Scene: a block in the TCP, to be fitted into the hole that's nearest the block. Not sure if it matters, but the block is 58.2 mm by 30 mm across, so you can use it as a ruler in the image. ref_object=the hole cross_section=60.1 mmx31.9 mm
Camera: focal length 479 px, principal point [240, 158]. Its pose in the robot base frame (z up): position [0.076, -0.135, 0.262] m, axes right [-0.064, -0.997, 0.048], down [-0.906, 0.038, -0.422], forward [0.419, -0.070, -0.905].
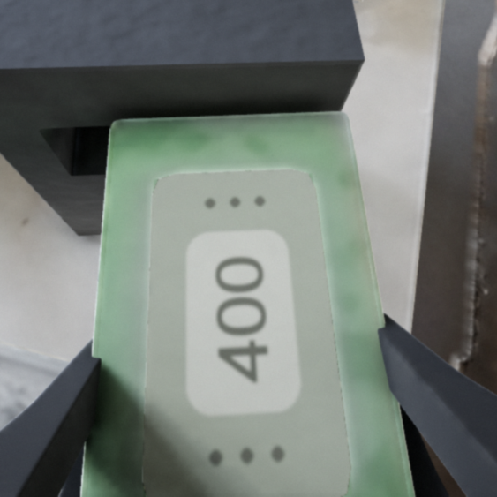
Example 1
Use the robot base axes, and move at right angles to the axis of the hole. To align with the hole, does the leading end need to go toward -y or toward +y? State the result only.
+y
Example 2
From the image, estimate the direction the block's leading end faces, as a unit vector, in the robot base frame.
[1.00, -0.02, -0.02]
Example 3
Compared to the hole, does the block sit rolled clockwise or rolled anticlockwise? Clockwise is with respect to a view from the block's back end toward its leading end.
anticlockwise
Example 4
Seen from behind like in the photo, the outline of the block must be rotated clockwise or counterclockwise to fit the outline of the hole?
clockwise
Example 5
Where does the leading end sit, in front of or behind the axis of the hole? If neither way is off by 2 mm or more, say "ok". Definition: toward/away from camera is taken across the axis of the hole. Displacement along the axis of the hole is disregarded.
in front
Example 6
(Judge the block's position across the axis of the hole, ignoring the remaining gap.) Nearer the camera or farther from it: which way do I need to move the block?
Farther from it.
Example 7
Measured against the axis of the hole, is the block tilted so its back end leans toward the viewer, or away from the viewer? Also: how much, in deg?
toward, 1.1°
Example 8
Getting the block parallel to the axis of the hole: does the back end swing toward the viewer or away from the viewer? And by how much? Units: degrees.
away, 1.1°
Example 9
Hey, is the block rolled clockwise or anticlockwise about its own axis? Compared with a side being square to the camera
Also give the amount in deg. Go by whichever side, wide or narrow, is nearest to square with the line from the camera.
clockwise, 0.8°
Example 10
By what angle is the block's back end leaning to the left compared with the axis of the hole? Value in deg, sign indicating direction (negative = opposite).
0.9
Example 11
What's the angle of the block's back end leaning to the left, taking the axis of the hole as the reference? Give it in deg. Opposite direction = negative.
0.9
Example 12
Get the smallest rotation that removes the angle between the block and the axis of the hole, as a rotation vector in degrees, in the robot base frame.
[0, -1, 1]
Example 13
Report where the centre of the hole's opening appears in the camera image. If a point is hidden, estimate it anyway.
[159, 150]
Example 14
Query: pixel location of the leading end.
[230, 141]
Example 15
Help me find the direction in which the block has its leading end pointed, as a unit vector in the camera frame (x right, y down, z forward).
[-0.05, -0.90, 0.44]
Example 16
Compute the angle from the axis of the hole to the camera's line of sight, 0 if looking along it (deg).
64.1°
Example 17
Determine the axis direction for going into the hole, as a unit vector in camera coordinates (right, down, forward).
[-0.06, -0.91, 0.42]
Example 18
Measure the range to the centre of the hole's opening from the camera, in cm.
14.3 cm
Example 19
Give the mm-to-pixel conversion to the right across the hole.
3.4
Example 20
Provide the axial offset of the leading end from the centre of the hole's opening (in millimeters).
4.4 mm
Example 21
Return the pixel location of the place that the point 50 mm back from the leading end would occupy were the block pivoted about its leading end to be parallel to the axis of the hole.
[243, 338]
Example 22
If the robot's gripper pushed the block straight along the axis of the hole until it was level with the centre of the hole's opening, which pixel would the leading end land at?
[229, 127]
